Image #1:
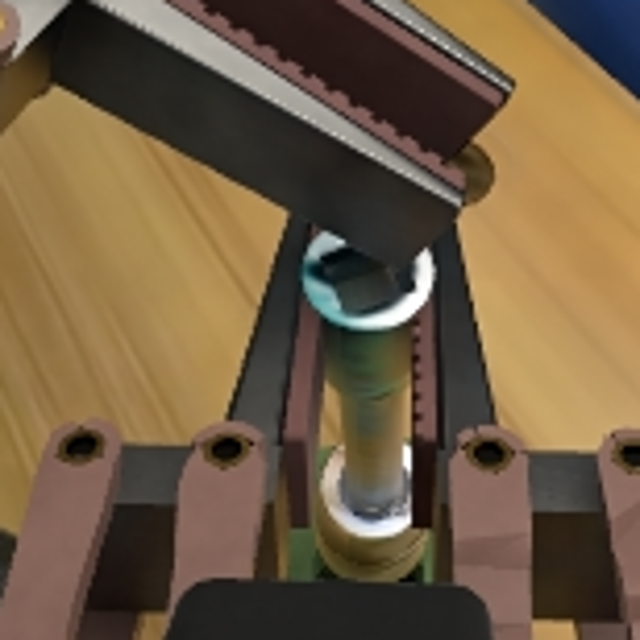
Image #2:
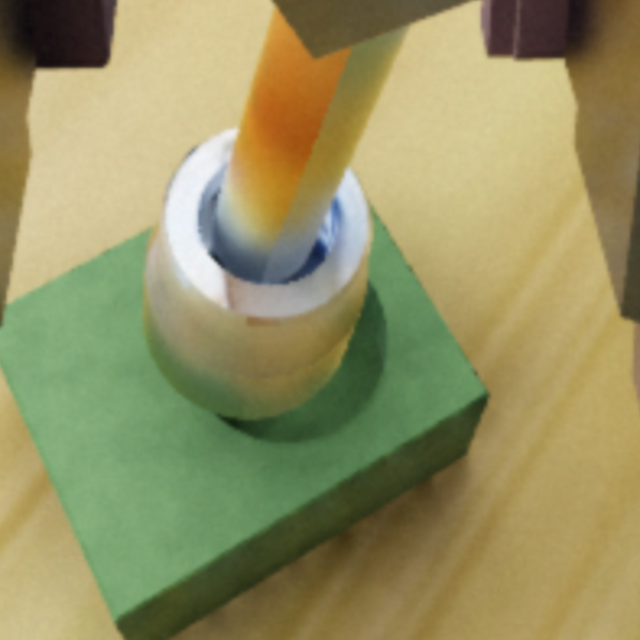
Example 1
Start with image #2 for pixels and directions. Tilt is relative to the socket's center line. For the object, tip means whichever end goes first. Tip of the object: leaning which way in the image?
Left
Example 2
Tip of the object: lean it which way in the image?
Right
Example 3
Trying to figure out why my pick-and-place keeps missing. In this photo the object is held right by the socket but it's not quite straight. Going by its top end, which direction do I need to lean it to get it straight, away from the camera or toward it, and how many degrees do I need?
Toward the camera, 1.8°
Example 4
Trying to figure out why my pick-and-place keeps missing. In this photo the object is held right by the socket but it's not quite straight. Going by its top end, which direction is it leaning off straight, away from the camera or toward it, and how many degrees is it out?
Away from the camera, 1.8°
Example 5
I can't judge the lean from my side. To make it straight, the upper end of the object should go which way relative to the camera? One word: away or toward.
toward
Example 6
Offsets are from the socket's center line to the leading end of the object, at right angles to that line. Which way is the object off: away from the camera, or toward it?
toward
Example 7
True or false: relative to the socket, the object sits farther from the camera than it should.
False
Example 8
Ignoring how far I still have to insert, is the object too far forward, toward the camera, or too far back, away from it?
It's too far forward.
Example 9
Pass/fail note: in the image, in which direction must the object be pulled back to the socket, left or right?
Right
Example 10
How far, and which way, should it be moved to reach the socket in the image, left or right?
6 mm right
